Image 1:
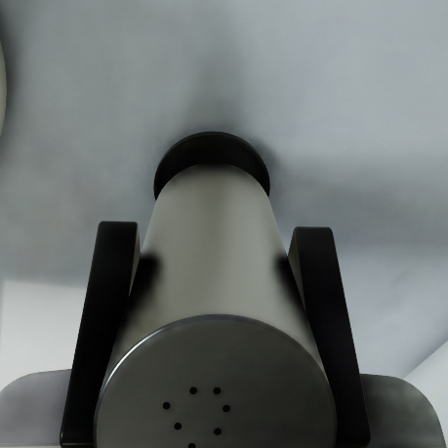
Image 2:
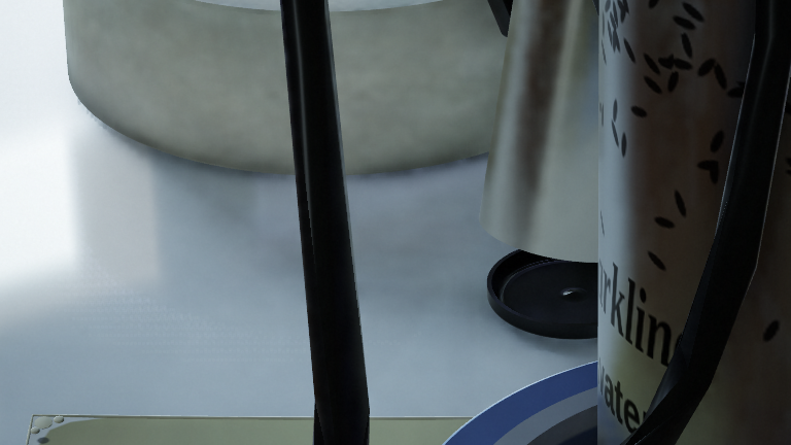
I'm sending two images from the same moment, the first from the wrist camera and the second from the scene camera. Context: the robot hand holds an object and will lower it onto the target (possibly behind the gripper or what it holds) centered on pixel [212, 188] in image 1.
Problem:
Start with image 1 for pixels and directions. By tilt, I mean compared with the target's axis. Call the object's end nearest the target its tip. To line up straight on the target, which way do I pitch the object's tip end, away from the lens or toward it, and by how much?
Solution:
Toward the lens, 12°
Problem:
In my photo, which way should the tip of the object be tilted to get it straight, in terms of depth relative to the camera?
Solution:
Toward the camera
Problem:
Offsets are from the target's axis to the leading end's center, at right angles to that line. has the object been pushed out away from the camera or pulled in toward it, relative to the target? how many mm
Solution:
pushed out away from the camera, 2.9 mm
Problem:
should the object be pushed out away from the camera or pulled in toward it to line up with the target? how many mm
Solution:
pulled in toward the camera, 2.9 mm
